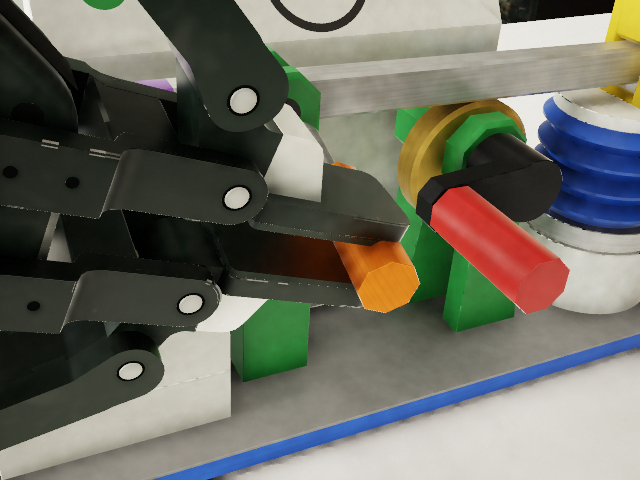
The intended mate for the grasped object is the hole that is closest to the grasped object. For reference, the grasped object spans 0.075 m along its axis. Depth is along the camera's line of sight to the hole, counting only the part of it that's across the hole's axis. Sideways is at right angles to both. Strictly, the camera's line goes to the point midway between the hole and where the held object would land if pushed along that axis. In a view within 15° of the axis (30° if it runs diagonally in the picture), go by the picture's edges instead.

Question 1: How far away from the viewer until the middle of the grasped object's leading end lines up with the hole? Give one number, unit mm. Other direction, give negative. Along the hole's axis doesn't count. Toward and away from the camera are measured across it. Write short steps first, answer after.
Leading end at (303, 126), hole at (283, 115)
Gap along the axis ≈ 1.1 mm
Pushed straight in, it lands at (301, 124)
Its miss has a component of 19.3 px away from the viewer
Scale that way ≈ 2.99 px/mm
Offset = 19.3 / 2.99 = 6.5 mm
So: -6.5

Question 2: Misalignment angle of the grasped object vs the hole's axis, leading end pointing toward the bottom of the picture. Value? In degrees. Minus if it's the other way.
-9

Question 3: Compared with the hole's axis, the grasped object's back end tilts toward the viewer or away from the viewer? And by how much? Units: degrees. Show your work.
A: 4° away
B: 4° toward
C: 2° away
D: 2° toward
Leading end at (303, 126)
50 mm back along its center line: (354, 222)
If it were straight, that would be at (386, 207)
The difference has a component of 10.0 px toward the viewer
At about 3.18 px/mm, that's 10.0 / 3.18 = 3.1 mm
Its back end leans asin(3.1 / 50) = 4° that way, so its leading end points away from the viewer
So: B
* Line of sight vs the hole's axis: 32°
